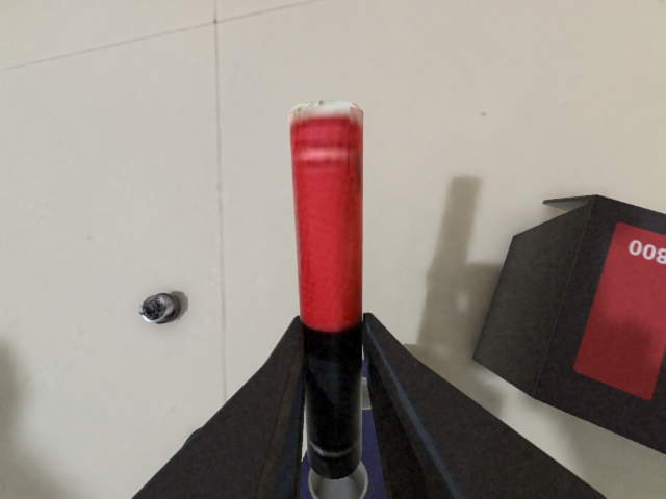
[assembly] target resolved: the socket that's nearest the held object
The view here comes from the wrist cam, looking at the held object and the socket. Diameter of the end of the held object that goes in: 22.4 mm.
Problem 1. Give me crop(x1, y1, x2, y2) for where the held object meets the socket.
crop(190, 219, 470, 499)
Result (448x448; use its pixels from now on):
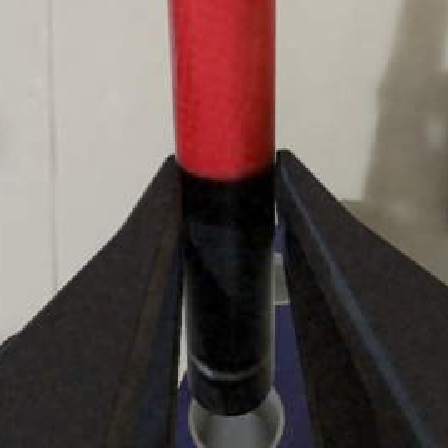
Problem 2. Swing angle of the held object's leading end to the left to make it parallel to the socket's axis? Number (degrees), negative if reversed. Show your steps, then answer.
Leading end at (230, 377)
50 mm back along its center line: (226, 210)
If it were straight, that would be at (230, 211)
The difference has a component of 4.2 px to the left
At about 4.28 px/mm, that's 4.2 / 4.28 = 1.0 mm
Its rear end leans asin(1.0 / 50) = 1° that way, so its leading end points to the right
Final answer: 1
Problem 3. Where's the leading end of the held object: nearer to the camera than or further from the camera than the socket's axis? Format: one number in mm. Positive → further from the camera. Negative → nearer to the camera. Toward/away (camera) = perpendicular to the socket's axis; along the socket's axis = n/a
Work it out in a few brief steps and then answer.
Leading end at (230, 377), socket at (236, 413)
Gap along the axis ≈ 15.1 mm
Pushed straight in, it lands at (230, 420)
Its miss has a component of 7.5 px nearer to the camera
Scale that way ≈ 3.81 px/mm
Offset = 7.5 / 3.81 = 2.0 mm
Final answer: -2.0
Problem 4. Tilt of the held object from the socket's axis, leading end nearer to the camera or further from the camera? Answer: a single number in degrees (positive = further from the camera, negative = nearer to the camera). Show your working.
If it were straight, the held object would be seen about 39° from end-on
It's seen about 40° from end-on
Its rear end leans 40 - 39 = 1° further from the camera, so its leading end points nearer to the camera
Final answer: -1
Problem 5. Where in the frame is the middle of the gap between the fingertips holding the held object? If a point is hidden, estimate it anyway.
(229, 171)
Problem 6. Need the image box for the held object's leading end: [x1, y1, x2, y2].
[188, 341, 272, 421]
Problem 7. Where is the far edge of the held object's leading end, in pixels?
(230, 340)
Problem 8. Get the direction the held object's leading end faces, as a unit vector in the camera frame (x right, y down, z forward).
[0.02, 0.97, 0.26]
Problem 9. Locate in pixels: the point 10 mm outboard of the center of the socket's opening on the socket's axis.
(236, 385)
